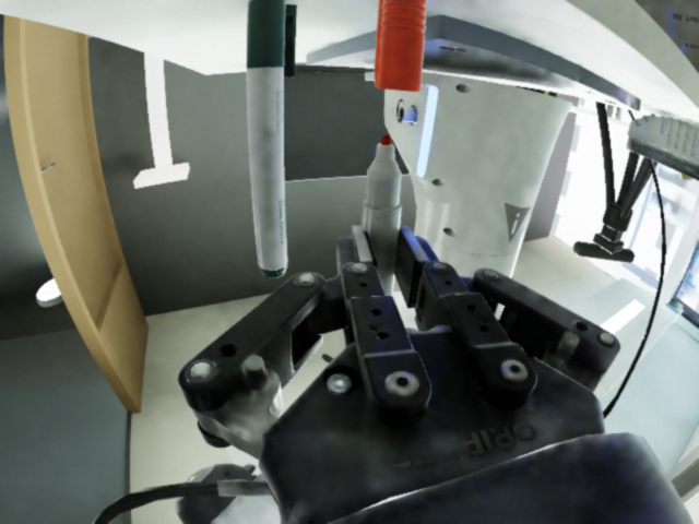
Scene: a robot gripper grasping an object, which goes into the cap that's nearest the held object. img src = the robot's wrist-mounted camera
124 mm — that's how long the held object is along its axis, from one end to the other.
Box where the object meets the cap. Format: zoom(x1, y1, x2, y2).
zoom(320, 50, 480, 210)
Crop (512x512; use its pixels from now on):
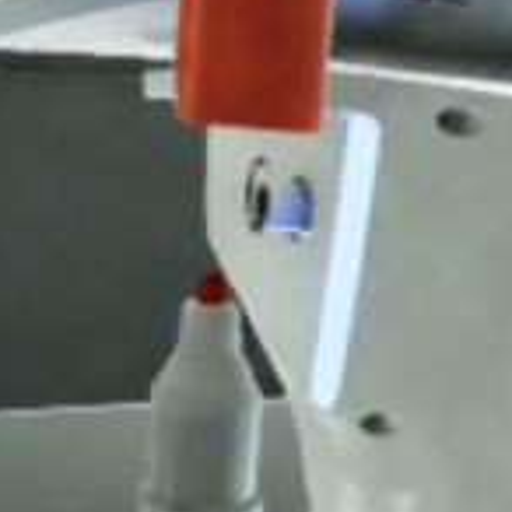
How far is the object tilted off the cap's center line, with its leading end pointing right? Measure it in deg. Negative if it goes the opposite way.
0
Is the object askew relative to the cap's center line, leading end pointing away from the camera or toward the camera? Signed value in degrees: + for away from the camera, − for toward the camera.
-2
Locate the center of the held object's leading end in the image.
(213, 273)
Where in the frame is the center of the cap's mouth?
(252, 127)
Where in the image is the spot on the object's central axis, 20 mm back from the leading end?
(204, 420)
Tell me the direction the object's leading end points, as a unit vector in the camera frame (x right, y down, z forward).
[0.02, -0.85, -0.53]
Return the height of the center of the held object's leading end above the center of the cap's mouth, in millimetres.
19.2 mm
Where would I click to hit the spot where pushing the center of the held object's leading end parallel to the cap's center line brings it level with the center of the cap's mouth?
(222, 124)
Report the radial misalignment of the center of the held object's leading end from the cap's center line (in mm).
4.8 mm
